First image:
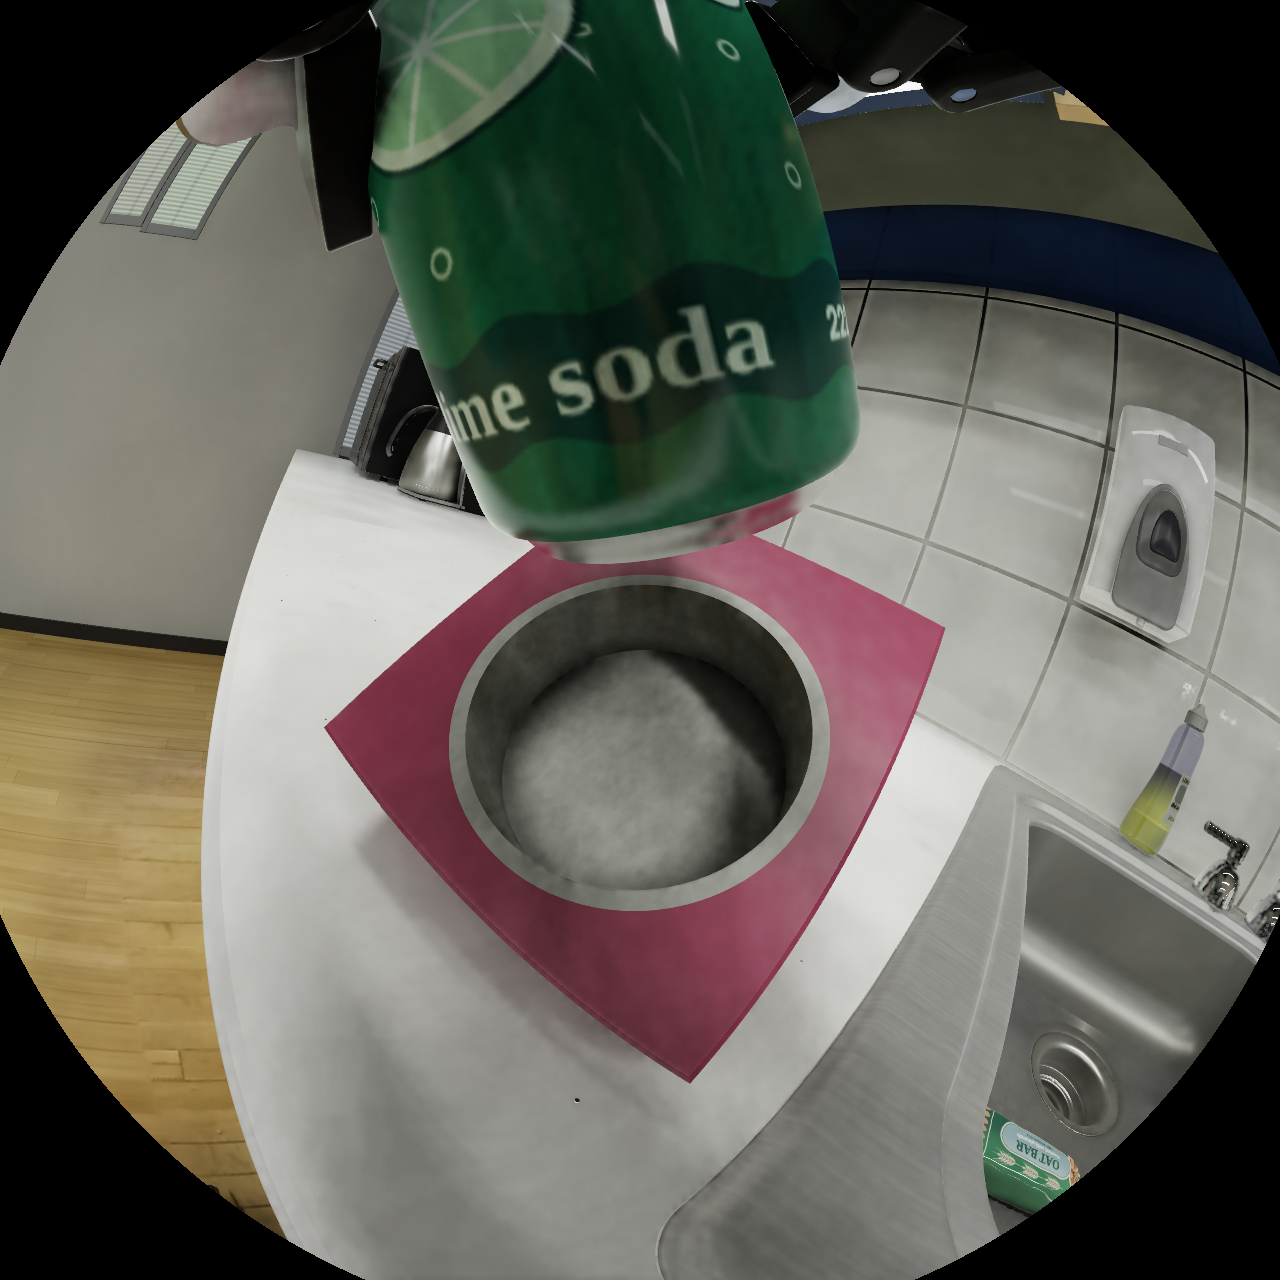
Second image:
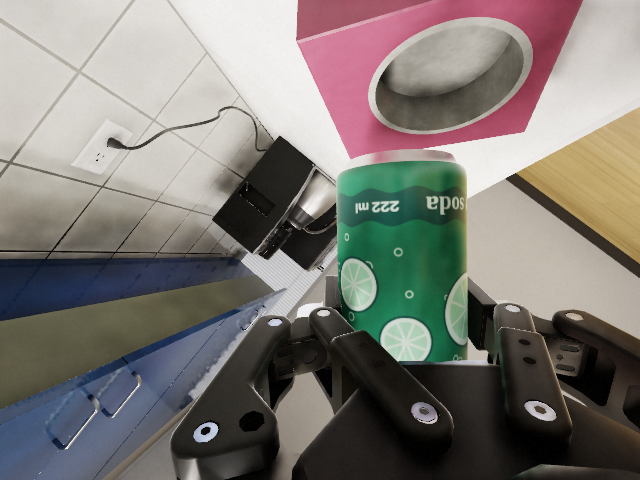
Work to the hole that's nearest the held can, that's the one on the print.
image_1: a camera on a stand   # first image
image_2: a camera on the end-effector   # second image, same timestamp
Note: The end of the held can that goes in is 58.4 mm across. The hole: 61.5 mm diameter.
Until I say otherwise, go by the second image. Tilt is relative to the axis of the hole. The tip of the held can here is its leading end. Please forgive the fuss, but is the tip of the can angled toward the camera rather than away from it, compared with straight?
Yes

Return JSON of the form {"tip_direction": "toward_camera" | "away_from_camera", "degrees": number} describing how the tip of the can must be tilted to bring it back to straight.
{"tip_direction": "away_from_camera", "degrees": 18}

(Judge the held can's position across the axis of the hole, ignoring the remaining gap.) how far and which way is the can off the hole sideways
22.9 mm left

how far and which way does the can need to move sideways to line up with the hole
22.9 mm right

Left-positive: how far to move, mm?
-22.9 mm

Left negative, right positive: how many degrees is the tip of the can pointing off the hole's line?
5°

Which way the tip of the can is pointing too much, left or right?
It points too much to the right.

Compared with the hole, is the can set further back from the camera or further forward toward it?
Further back

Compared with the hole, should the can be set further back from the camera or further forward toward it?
Further forward
